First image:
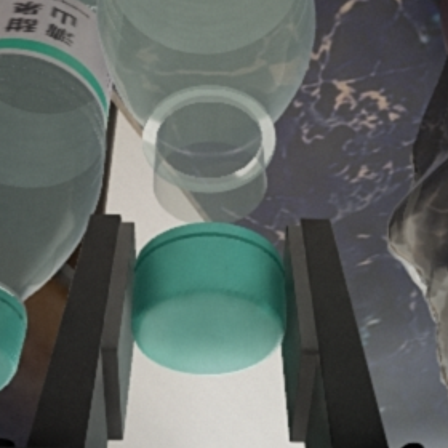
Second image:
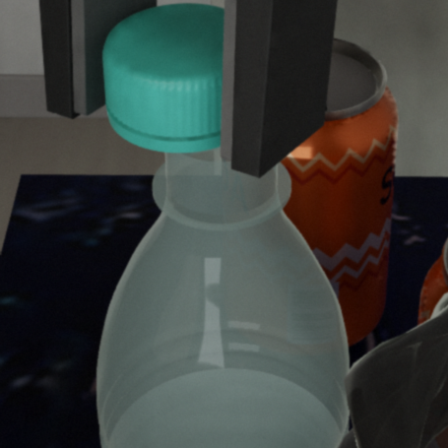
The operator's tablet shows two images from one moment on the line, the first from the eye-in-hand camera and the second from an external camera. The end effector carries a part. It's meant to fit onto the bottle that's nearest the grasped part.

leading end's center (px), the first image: x=209, y=272
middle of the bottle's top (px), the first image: x=209, y=144
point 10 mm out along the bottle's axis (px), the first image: x=209, y=172
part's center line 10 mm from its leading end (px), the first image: x=208, y=309
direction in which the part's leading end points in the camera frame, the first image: [-0.02, -0.68, 0.74]
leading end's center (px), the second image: x=186, y=106
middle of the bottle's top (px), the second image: x=222, y=181
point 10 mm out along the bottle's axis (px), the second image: x=221, y=145
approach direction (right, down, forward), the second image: [-0.05, 0.83, 0.56]
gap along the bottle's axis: 28 mm
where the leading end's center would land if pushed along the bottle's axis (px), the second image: x=189, y=212
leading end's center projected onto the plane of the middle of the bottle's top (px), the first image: x=207, y=187

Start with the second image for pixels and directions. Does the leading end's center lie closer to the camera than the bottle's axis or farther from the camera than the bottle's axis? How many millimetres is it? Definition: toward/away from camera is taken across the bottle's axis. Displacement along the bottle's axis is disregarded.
12 mm closer

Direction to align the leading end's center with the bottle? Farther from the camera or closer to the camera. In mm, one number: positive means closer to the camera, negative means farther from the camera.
-12

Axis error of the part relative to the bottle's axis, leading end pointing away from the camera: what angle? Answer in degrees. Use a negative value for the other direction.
+2

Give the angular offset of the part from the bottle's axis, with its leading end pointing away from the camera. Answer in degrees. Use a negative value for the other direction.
+2

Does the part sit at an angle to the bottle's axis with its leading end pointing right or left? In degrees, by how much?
2° right

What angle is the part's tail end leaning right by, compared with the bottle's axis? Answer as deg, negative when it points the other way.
-2

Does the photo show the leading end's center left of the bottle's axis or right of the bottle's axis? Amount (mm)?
7 mm left

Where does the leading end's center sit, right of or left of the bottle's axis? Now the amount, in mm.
7 mm left

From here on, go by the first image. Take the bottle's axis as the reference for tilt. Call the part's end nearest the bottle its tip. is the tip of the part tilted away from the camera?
no

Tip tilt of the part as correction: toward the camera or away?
As correction, the tip should be tilted 3° away from the camera.
